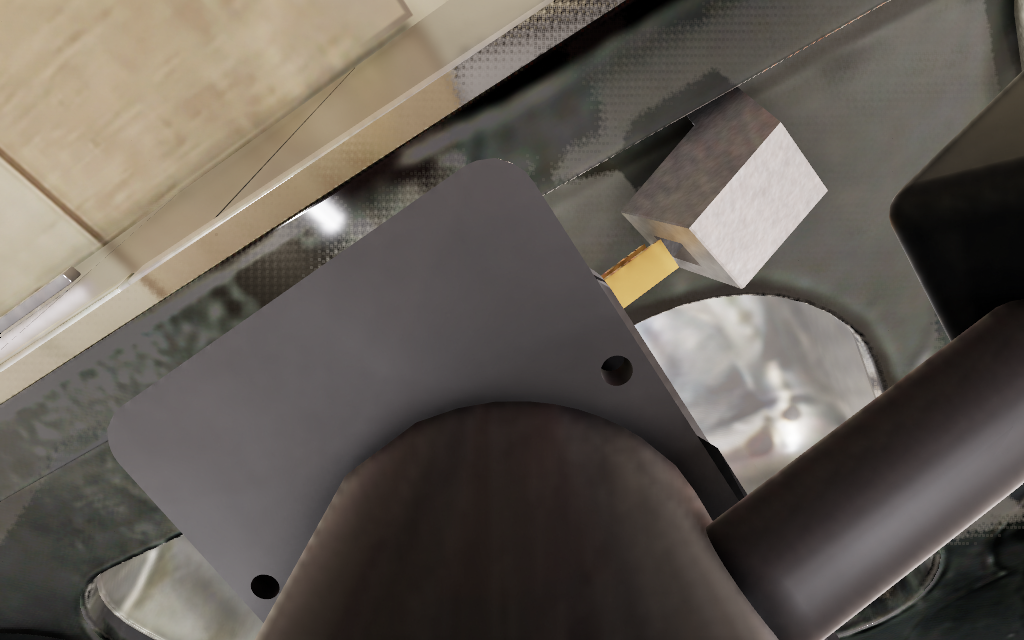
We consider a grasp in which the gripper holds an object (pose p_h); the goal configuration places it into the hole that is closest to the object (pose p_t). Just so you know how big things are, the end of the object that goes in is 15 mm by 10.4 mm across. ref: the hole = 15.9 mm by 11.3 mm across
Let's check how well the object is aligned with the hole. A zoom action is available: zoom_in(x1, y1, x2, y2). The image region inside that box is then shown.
zoom_in(600, 190, 740, 330)
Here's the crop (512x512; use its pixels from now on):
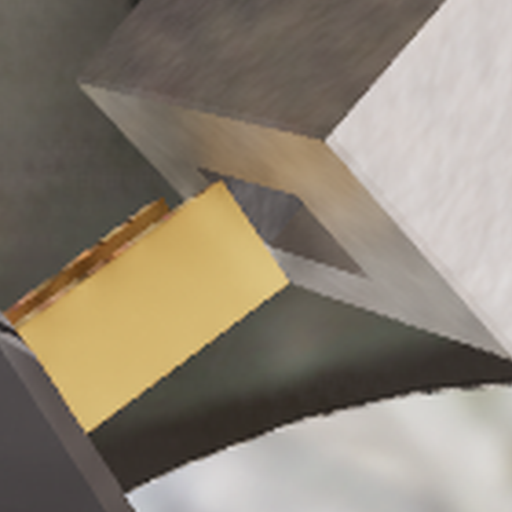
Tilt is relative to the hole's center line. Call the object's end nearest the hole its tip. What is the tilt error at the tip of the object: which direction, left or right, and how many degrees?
Right, 12°
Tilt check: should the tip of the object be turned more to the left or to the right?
left
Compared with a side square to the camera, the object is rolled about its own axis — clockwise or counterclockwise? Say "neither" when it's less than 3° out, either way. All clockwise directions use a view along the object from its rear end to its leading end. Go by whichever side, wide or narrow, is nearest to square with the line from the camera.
clockwise
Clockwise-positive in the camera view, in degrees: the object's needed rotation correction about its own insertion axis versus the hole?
18°
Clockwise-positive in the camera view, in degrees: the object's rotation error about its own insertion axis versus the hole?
-18°
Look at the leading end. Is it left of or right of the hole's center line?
left
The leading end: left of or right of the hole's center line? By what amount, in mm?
3.1 mm left
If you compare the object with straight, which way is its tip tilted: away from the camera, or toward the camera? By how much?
Away from the camera, 10 degrees
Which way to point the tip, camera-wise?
Toward the camera.
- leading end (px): (218, 240)
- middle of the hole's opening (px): (281, 222)
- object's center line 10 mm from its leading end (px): (130, 306)
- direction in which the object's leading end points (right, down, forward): [0.80, -0.59, 0.13]
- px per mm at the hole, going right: 11.6
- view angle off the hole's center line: 75°
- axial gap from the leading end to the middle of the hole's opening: 4.7 mm
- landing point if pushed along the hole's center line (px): (253, 199)
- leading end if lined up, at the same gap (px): (246, 262)
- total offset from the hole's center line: 3.1 mm
